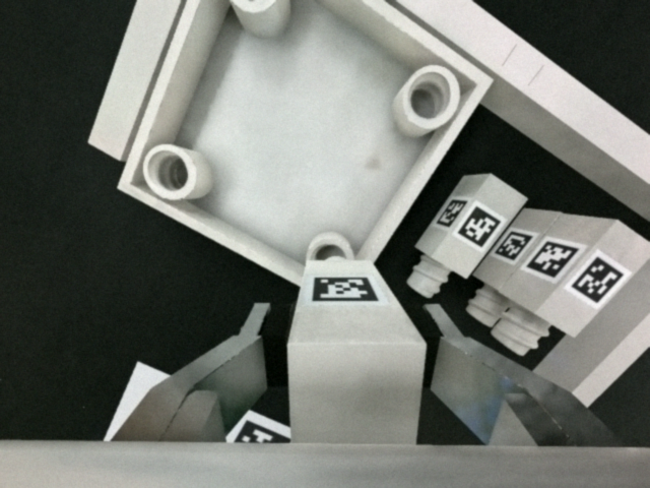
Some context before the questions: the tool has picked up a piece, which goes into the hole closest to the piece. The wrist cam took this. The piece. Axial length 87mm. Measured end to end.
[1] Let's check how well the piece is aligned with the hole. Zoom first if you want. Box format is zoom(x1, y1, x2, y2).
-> zoom(250, 220, 400, 370)
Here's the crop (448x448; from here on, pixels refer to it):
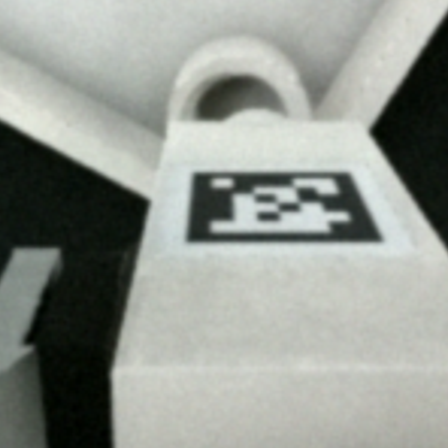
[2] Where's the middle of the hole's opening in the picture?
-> (235, 123)
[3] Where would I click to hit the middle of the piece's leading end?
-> (256, 157)
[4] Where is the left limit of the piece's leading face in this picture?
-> (204, 161)
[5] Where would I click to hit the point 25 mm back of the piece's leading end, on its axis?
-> (264, 209)
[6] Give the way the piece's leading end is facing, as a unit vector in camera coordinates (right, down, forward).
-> [-0.01, -0.22, 0.98]
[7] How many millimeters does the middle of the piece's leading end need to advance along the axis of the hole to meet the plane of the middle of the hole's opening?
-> 18.8 mm
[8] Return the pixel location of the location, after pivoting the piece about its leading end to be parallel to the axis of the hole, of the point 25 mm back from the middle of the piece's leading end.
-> (262, 210)
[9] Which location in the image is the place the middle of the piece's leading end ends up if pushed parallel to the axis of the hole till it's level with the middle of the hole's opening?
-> (252, 127)
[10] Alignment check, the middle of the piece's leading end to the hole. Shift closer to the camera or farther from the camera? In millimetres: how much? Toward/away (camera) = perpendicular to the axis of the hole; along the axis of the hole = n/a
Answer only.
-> 1.3 mm closer
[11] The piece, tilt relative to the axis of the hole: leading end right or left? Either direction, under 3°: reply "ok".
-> ok
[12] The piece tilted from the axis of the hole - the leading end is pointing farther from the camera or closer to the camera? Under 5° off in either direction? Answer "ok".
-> ok
